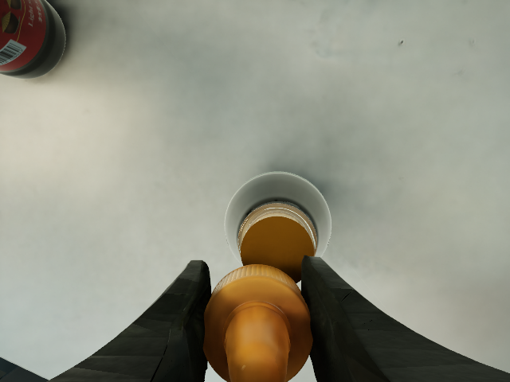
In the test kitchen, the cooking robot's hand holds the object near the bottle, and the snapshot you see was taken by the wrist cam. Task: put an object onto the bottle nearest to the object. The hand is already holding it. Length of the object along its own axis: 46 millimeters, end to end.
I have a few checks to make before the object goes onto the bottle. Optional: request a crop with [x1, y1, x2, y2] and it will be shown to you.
[110, 72, 420, 382]
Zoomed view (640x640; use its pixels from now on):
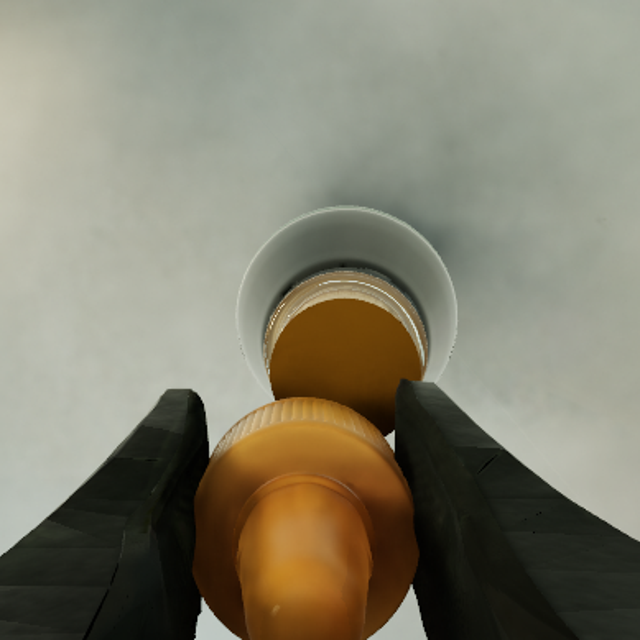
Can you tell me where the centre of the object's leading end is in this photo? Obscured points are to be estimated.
(303, 499)
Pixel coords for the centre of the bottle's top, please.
(344, 373)
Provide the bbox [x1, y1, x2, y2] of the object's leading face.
[200, 396, 405, 603]
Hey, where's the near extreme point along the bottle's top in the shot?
(352, 297)
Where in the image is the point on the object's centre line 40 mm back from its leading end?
(305, 609)
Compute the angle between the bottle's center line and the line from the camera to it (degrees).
12 degrees
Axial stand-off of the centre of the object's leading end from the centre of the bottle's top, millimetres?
Hard to tell from nearly end-on: probably 9 to 24 mm. A look from the side would settle it.
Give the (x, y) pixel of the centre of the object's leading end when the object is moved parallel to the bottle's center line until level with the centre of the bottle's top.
(307, 470)
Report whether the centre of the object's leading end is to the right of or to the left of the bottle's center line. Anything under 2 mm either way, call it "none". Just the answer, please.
Left
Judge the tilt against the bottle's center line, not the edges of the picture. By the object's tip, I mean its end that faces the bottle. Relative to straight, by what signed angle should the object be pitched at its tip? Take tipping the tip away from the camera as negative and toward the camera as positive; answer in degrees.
+6°
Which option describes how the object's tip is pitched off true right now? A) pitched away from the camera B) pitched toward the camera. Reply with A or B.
A
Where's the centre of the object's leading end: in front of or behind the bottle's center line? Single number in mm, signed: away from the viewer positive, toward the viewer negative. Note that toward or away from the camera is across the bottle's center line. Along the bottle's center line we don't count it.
17.1
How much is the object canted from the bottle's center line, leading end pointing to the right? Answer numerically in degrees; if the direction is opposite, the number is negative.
-3
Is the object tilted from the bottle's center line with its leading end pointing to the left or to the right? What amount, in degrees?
Left, 3 degrees
